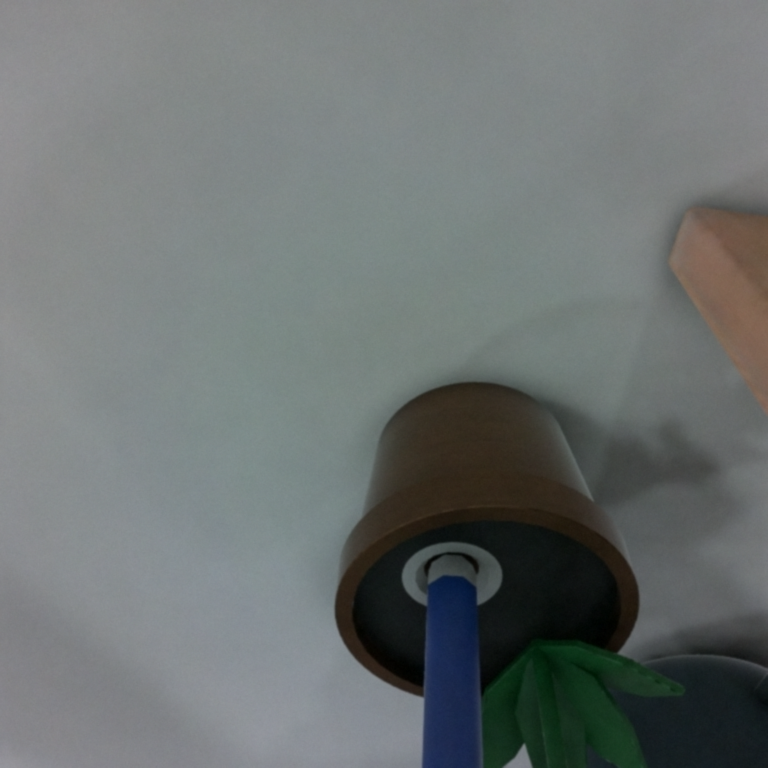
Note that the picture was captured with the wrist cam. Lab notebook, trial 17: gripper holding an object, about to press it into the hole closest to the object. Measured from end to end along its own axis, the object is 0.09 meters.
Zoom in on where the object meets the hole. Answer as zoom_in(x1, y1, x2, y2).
zoom_in(350, 500, 570, 720)
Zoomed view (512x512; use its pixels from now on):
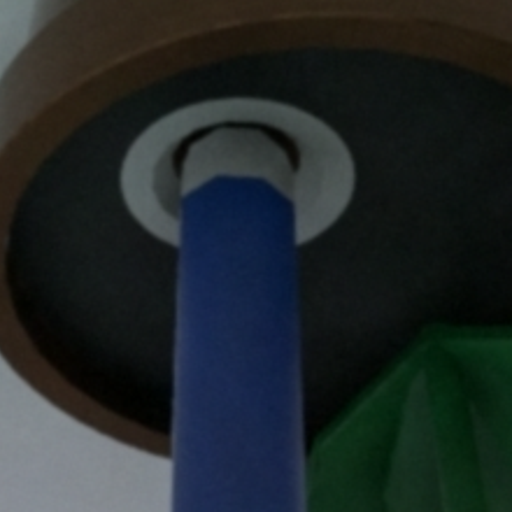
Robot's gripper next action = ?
Swing the object's tail end 2° right and 3° away from the camera, pivoting on its leading end. Move the object 4 mm away from the camera. Then guide it straight in.
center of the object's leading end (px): [236, 160]
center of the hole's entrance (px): [237, 180]
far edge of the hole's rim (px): [240, 233]
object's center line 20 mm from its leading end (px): [237, 332]
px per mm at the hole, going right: 10.6
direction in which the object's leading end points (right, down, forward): [0.07, -0.53, 0.85]
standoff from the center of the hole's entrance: 1 mm
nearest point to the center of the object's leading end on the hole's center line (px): [238, 192]
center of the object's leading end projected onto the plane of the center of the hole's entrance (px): [236, 148]
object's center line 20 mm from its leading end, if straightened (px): [247, 341]
